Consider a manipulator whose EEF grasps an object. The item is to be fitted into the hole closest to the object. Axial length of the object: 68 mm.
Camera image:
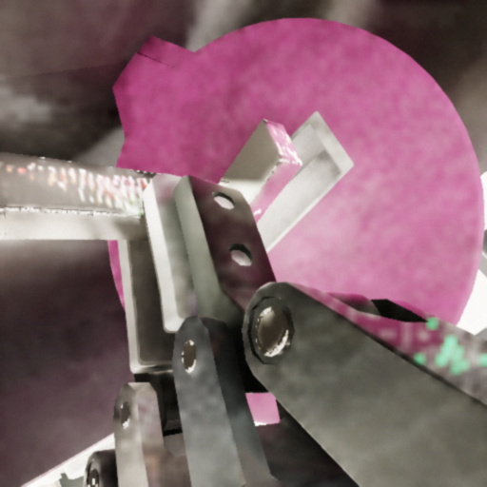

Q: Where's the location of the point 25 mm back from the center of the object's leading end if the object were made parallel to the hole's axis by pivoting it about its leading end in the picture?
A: [187, 218]
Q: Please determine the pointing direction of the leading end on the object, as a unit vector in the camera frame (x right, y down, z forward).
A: [0.74, 0.00, 0.67]
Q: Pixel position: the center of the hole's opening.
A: [253, 223]
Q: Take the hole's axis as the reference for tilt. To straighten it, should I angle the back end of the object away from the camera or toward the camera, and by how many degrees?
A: Toward the camera, 21 degrees
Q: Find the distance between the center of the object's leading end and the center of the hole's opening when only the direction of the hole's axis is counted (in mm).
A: 9.5
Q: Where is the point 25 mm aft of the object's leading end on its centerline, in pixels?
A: [161, 219]
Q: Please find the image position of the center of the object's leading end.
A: [238, 222]
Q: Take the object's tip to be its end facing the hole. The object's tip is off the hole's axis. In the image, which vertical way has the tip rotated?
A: Up
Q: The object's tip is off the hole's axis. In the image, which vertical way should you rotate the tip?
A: Down
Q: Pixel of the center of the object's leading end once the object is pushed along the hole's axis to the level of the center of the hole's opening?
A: [252, 224]
